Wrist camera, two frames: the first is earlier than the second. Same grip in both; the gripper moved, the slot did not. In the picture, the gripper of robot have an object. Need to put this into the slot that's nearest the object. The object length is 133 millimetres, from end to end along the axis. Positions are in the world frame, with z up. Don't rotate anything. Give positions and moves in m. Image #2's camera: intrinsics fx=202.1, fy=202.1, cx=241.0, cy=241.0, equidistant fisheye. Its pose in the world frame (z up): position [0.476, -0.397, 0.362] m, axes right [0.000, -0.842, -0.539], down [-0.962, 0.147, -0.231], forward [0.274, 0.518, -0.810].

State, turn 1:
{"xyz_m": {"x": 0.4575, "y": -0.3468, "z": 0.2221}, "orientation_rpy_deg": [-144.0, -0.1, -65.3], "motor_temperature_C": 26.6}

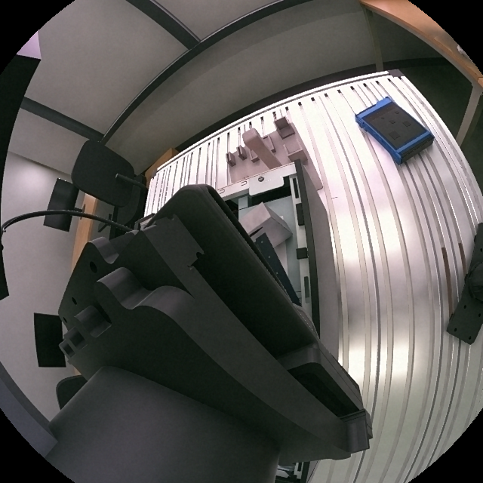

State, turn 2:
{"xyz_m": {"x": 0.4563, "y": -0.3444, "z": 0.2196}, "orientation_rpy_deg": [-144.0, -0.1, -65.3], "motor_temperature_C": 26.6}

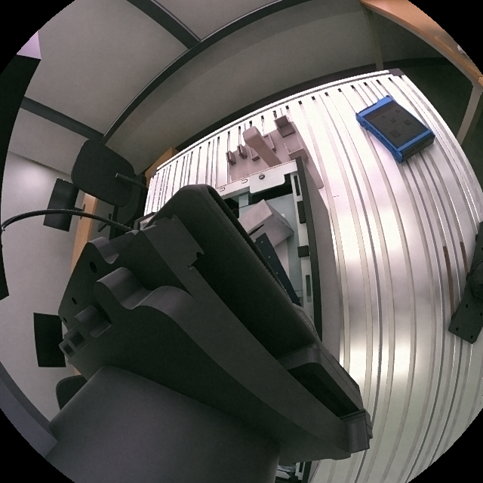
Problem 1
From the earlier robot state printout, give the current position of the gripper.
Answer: {"x": 0.4563, "y": -0.3444, "z": 0.2196}
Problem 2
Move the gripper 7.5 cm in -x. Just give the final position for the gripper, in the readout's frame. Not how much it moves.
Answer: {"x": 0.3813, "y": -0.3444, "z": 0.2196}
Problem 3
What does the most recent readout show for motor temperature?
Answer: 26.6 C
